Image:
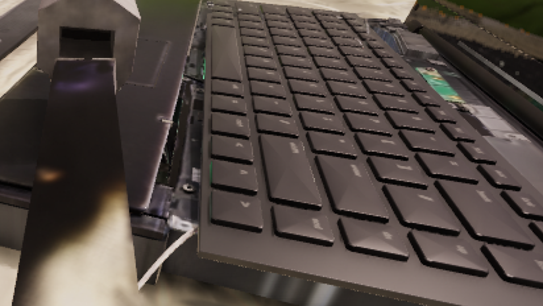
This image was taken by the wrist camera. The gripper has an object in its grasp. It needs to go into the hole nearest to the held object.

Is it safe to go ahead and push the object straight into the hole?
No. Turn the object 7° clockwise, as seen from its back end. Then slide it straight in.

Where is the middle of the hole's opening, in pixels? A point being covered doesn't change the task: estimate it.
(86, 43)

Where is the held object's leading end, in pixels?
(86, 72)

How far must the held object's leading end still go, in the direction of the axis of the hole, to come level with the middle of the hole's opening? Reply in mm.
26.1 mm

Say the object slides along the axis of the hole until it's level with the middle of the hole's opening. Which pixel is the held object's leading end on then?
(86, 43)
